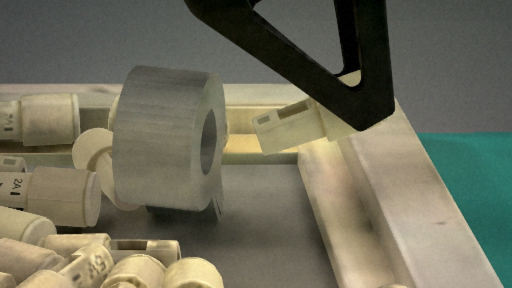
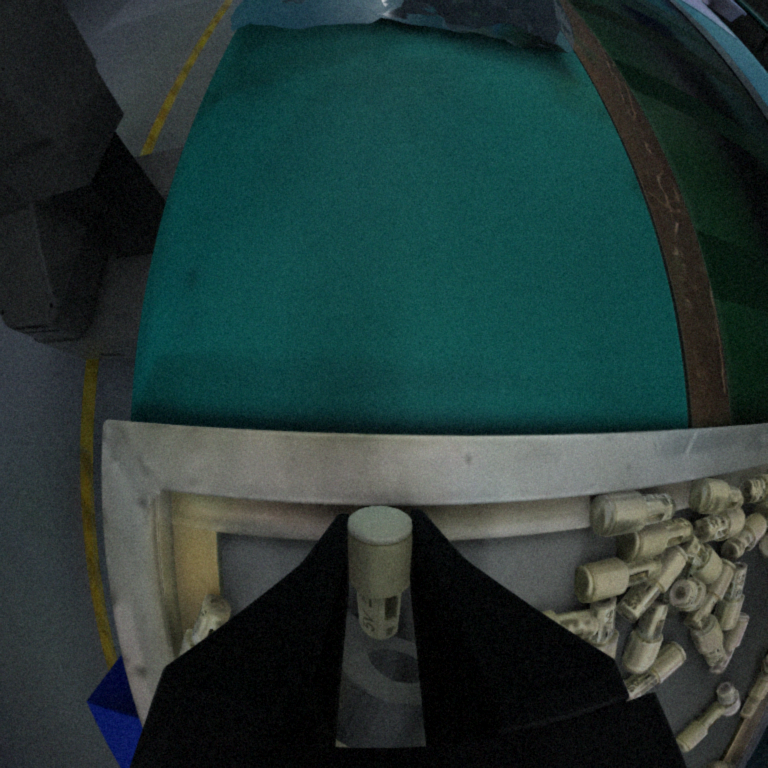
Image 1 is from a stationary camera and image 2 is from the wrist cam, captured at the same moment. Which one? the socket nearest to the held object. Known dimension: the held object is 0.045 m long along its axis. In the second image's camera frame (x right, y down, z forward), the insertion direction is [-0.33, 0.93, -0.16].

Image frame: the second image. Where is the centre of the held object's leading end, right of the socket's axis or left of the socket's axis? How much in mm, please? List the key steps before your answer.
Leading end at (378, 625), socket at (397, 665)
Gap along the axis ≈ 14.0 mm
Pushed straight in, it lands at (365, 656)
Its miss has a component of 33.3 px left
Scale that way ≈ 2.81 px/mm
Offset = 33.3 / 2.81 = 11.9 mm
So: left, 11.9 mm

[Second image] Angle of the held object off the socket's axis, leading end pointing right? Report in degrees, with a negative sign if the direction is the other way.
12

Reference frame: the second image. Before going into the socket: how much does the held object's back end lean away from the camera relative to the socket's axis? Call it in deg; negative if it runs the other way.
-25
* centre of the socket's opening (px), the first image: (208, 141)
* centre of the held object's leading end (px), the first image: (257, 137)
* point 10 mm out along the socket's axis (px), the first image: (237, 144)
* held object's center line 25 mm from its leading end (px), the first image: (326, 113)
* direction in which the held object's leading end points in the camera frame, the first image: [-0.94, 0.33, 0.00]
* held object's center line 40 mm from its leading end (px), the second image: (379, 533)
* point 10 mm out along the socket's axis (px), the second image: (407, 644)
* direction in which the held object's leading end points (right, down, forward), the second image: [-0.02, 0.98, 0.19]
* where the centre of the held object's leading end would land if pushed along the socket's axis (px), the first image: (217, 133)

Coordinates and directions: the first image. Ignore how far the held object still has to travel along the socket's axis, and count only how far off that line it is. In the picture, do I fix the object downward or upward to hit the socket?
Fix it downward in the picture.

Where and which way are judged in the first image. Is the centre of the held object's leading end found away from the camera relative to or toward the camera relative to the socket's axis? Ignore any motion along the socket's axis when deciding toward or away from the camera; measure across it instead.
away

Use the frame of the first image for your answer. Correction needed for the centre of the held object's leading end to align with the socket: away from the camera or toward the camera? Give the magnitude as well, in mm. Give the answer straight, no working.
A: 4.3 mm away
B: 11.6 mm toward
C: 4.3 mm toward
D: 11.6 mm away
B
